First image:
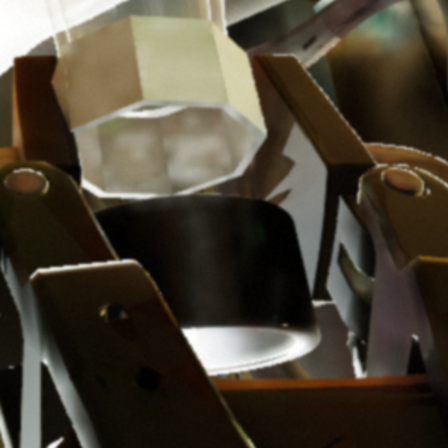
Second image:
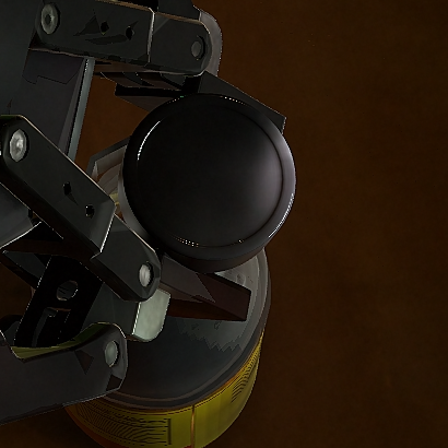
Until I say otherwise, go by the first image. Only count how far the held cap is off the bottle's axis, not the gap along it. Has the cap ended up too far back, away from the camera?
Yes
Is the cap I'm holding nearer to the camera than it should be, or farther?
It's farther than it should be.
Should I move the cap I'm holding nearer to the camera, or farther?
I should move it nearer.
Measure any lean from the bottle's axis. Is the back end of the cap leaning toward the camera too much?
No
